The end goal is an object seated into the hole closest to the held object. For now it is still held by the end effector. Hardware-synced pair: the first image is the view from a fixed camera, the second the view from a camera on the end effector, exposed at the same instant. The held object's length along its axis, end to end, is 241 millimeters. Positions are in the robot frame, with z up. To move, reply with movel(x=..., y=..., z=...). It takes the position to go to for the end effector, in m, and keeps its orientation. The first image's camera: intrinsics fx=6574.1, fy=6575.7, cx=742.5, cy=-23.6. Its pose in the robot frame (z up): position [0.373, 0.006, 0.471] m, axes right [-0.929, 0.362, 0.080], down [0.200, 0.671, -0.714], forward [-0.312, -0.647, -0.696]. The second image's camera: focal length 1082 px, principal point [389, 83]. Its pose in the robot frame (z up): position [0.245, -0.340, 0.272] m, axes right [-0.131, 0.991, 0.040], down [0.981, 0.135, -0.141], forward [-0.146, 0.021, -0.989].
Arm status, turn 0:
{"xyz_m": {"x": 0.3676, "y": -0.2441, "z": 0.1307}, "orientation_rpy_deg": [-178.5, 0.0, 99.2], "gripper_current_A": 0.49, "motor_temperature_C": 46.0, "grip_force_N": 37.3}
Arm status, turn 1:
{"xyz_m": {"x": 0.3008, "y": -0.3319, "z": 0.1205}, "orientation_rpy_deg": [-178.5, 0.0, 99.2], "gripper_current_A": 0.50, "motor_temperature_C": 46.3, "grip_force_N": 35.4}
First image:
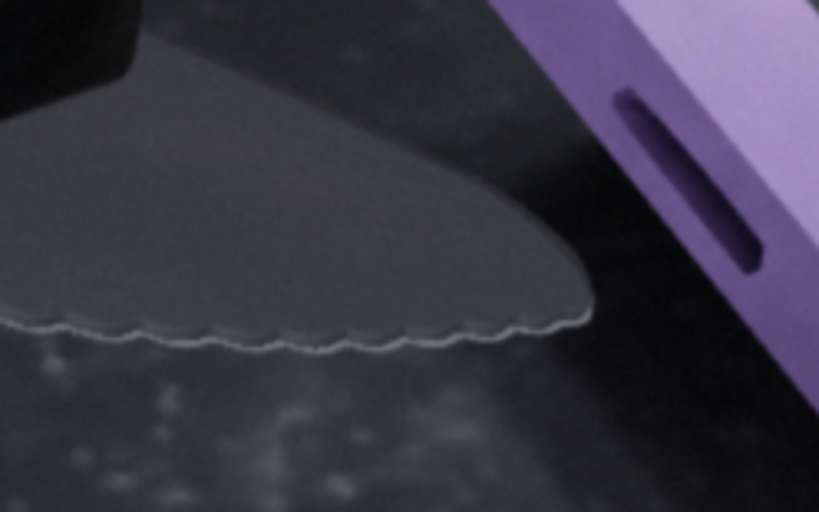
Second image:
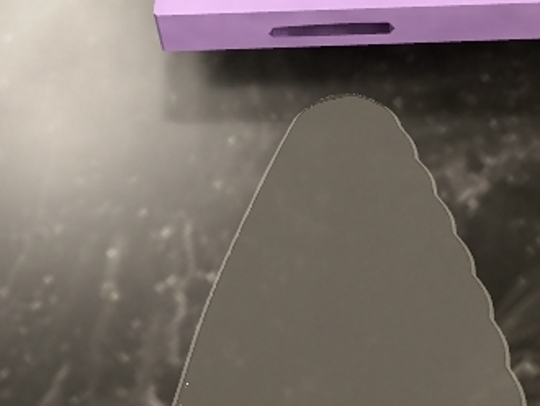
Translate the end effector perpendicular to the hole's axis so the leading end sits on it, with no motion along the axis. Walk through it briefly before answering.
Now at {"x": 0.3008, "y": -0.3319, "z": 0.1205}
Move by {"x": -0.0043, "y": -0.0030, "z": 0.0071}
x: 0.3008 - 0.0043 = 0.2965
y: -0.3319 - 0.0030 = -0.3349
z: 0.1205 + 0.0071 = 0.1276
Answer: movel(x=0.2965, y=-0.3349, z=0.1276)
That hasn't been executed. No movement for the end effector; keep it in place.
movel(x=0.3008, y=-0.3319, z=0.1205)
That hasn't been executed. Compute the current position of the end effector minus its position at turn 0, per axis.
{"x": -0.0668, "y": -0.0878, "z": -0.0102}
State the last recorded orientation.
[-178.5, 0.0, 99.2]
